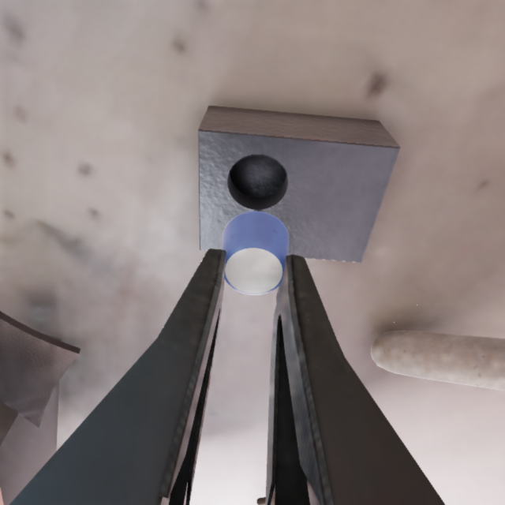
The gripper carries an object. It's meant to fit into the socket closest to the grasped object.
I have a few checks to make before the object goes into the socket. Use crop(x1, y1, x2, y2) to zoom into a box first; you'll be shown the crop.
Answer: crop(150, 120, 330, 300)
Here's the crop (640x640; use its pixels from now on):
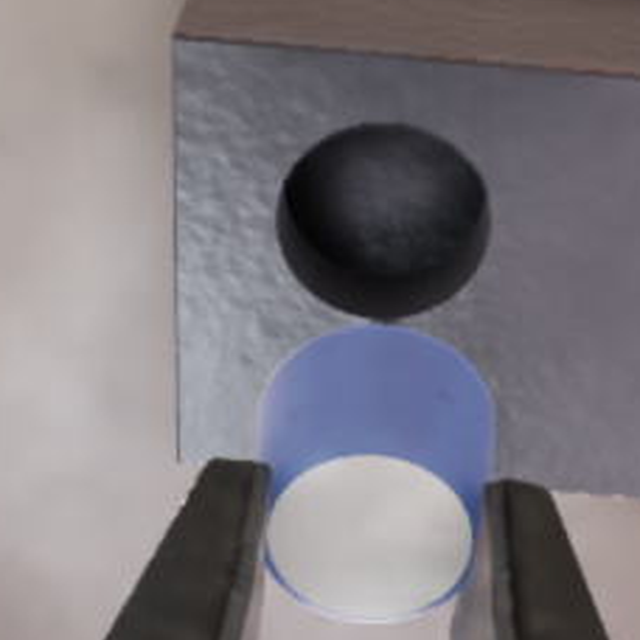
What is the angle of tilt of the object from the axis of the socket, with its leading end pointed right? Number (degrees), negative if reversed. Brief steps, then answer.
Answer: Leading end at (376,427)
10 mm back along its center line: (371,497)
If it were straight, that would be at (373,502)
The difference has a component of 1.6 px left
At about 13.01 px/mm, that's 1.6 / 13.01 = 0.1 mm
Its rear end leans asin(0.1 / 10) = 1° that way, so its leading end points right
Answer: 1
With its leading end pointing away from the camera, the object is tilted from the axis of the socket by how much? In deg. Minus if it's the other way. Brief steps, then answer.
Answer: If it were straight, the object would be seen about 35° from end-on
It's seen about 32° from end-on
Its rear end leans 35 - 32 = 3° closer to the camera, so its leading end points farther from the camera
Answer: 3
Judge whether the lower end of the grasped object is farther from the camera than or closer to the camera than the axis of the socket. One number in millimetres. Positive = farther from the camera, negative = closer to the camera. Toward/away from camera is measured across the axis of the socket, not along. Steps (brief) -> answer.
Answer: Leading end at (376,427), socket at (383,225)
Gap along the axis ≈ 27.1 mm
Pushed straight in, it lands at (381,272)
Its miss has a component of 46.2 px farther from the camera
Scale that way ≈ 9.13 px/mm
Offset = 46.2 / 9.13 = 5.1 mm
Answer: 5.1
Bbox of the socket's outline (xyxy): [276, 122, 490, 318]
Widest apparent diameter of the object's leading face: 237 px
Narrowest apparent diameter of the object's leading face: 200 px
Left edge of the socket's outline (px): (275,222)
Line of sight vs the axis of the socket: 26°
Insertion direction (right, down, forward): [0.03, -0.60, 0.80]
